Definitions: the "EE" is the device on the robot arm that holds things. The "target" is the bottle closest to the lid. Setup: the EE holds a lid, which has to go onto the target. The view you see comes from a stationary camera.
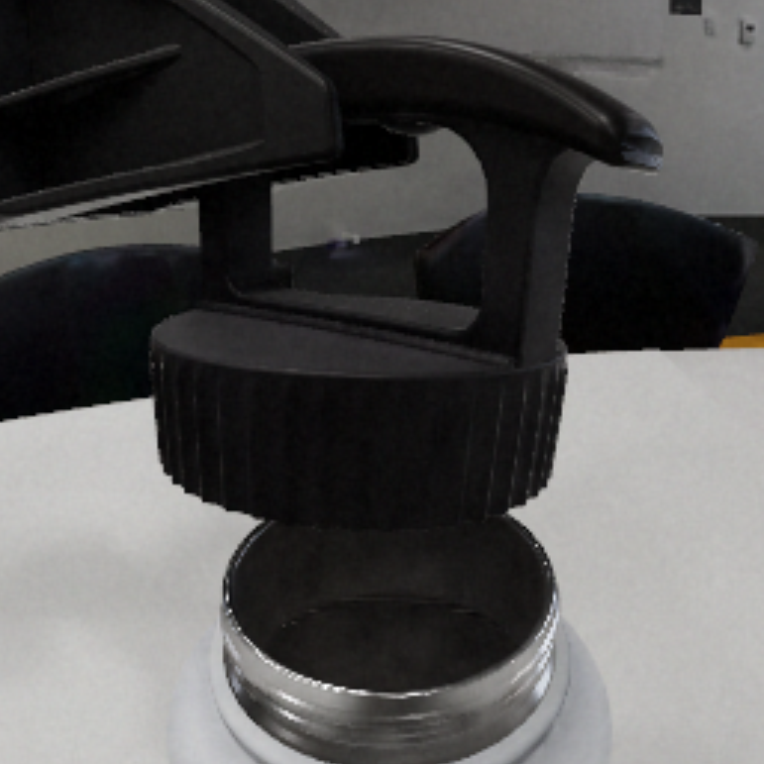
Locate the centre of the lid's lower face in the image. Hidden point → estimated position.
[355, 450]

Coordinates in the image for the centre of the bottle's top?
[389, 571]

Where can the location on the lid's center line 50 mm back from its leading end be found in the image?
[361, 158]

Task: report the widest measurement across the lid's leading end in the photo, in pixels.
391 px

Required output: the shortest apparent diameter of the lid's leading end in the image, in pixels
134 px

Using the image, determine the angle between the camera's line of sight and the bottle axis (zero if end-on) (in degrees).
51 degrees

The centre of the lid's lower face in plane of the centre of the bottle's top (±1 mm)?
no

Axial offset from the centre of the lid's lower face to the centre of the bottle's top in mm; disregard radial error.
15.0 mm

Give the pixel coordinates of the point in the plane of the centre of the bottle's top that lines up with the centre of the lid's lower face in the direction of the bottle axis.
[359, 520]

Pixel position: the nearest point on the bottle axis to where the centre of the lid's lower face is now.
[387, 498]

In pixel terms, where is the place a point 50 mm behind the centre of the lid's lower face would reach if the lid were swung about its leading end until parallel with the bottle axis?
[336, 163]

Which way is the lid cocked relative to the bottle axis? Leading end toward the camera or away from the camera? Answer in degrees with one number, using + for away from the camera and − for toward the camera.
-11

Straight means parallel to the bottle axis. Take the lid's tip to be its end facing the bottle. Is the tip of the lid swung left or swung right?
It's swung left.

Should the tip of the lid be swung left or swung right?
It should be swung right.

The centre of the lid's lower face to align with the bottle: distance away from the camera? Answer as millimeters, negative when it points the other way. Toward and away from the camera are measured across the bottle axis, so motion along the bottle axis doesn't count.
-15.1

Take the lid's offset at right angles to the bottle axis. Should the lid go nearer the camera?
Yes
